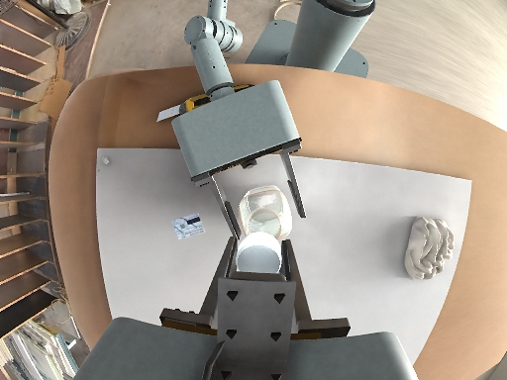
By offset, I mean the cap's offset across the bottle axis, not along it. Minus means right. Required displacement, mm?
-4.6 mm
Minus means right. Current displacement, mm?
4.6 mm
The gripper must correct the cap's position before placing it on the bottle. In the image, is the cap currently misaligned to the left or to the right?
To the left
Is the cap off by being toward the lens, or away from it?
Away from the lens, 13.0 mm.
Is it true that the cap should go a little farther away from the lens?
No
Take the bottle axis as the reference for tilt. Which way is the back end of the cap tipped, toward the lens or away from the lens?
Away from the lens
